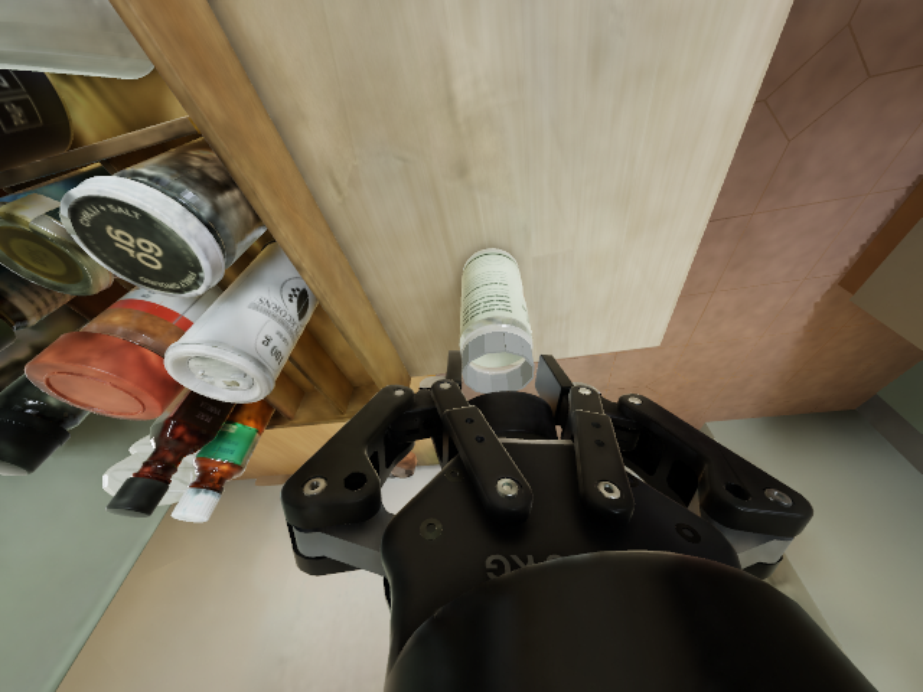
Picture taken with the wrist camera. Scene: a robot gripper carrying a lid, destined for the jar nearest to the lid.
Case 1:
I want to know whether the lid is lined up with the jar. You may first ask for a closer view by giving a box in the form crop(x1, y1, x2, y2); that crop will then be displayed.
crop(440, 290, 610, 460)
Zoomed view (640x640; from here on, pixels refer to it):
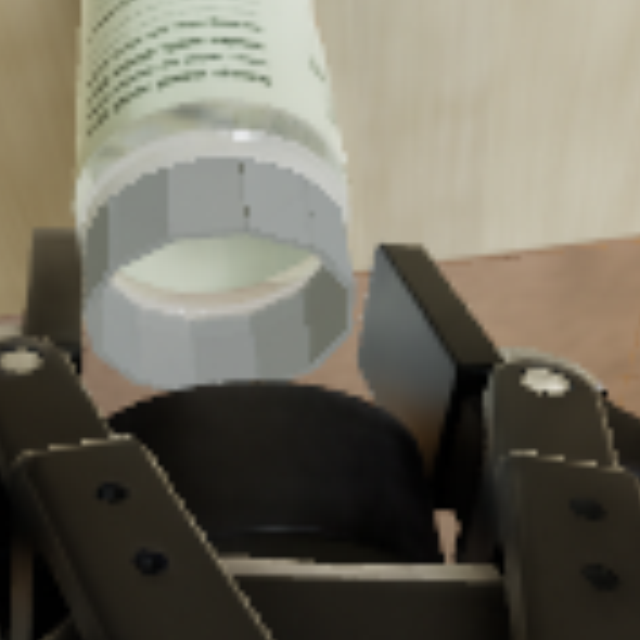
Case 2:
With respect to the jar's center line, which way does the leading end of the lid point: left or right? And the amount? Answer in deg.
0 degrees
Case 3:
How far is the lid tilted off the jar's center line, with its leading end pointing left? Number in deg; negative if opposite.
0
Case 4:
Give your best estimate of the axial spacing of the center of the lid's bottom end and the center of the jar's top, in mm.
31.5
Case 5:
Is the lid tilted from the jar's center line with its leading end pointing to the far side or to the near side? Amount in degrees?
0 degrees
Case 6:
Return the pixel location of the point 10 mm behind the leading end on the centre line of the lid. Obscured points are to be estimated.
x=244, y=553
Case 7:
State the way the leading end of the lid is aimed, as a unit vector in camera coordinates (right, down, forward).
[0.00, -0.73, 0.68]
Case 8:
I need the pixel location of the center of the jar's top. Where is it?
x=220, y=320
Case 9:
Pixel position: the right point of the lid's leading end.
x=423, y=470
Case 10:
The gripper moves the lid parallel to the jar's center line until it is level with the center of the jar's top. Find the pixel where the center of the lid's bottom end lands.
x=219, y=299
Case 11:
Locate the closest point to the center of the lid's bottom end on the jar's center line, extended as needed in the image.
x=237, y=502
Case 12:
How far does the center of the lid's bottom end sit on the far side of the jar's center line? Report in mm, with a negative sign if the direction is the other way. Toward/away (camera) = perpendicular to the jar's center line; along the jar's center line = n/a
-5.3
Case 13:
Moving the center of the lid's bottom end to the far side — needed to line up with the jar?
Yes
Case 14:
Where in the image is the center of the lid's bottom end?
x=237, y=482
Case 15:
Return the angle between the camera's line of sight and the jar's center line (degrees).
53
